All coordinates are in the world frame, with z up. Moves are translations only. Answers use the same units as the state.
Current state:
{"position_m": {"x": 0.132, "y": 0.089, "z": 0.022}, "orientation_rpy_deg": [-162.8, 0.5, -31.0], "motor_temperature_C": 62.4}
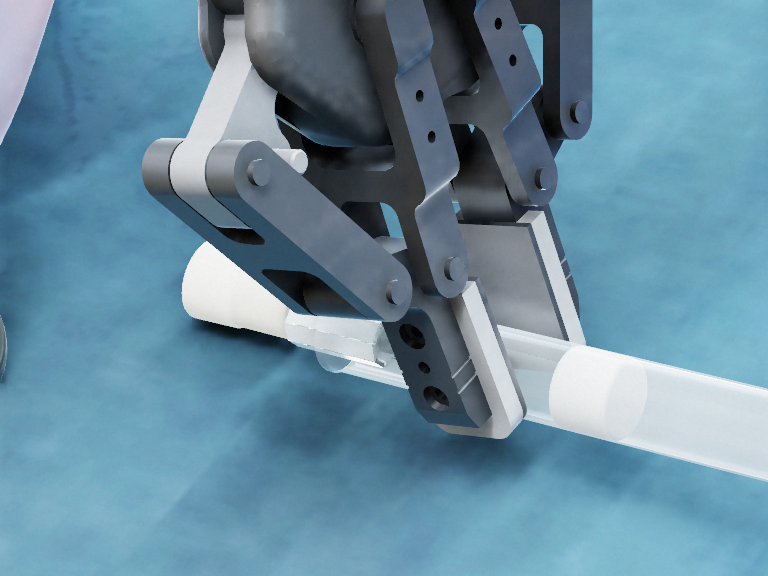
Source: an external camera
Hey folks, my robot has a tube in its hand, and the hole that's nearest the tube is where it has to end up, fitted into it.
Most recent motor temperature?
62.4 C
